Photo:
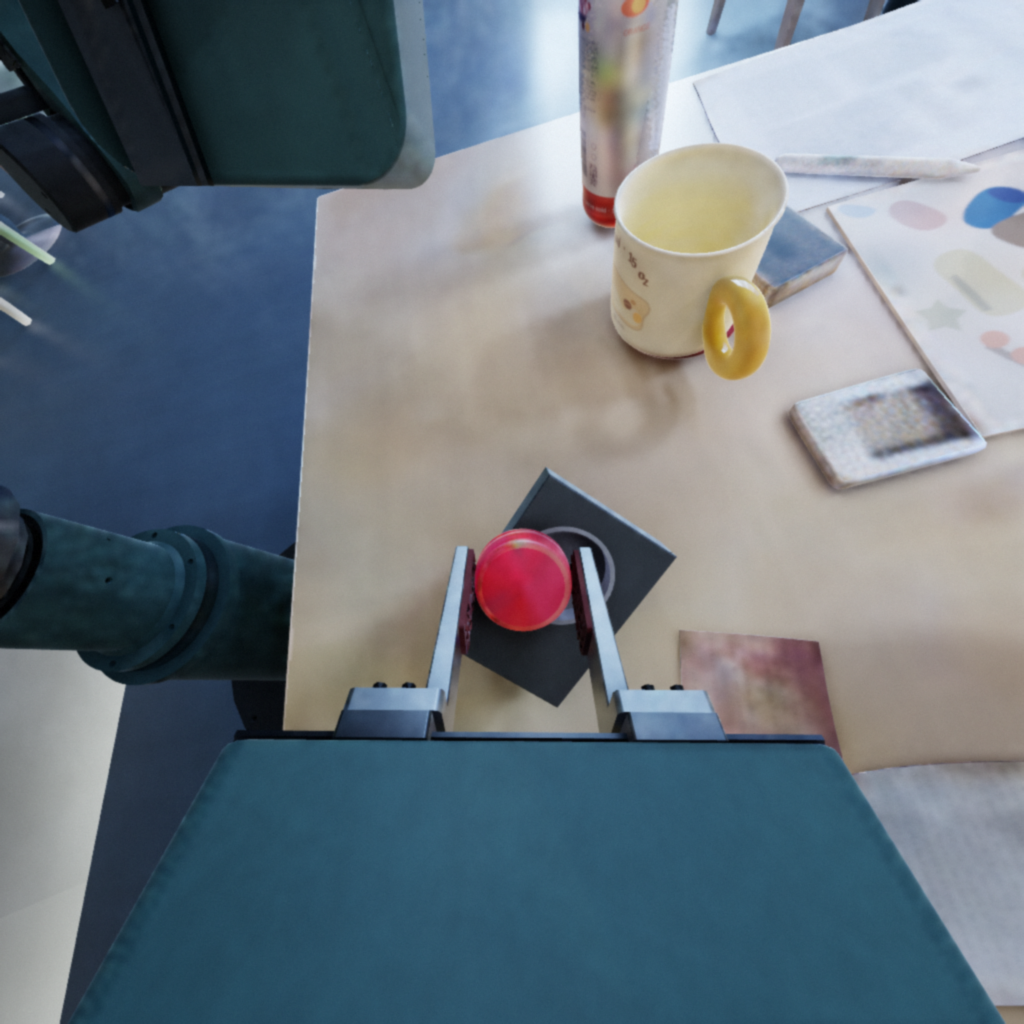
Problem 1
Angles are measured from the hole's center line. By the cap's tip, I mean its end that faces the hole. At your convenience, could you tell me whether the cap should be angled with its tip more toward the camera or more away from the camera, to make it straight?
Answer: Toward
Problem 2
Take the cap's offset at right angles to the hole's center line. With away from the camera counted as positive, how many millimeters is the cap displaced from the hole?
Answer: -5.0 mm
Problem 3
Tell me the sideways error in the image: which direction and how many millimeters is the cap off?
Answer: Left, 17.2 mm
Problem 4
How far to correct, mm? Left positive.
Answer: -17.2 mm
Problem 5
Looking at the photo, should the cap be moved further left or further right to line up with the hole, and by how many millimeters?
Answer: Further right, 17.2 mm
